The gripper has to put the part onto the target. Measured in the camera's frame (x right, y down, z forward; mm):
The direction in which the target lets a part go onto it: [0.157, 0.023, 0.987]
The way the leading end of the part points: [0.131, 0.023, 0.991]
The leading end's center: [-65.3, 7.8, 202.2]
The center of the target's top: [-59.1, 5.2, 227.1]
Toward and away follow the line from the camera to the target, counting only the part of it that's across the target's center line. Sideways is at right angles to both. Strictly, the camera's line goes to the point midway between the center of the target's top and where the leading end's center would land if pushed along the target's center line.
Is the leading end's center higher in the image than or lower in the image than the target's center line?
Lower
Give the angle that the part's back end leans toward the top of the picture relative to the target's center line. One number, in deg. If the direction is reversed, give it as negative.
0
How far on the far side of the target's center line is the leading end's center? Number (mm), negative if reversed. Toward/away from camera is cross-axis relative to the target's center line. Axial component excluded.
2.3
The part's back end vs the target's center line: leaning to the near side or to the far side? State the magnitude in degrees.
Near side, 1°
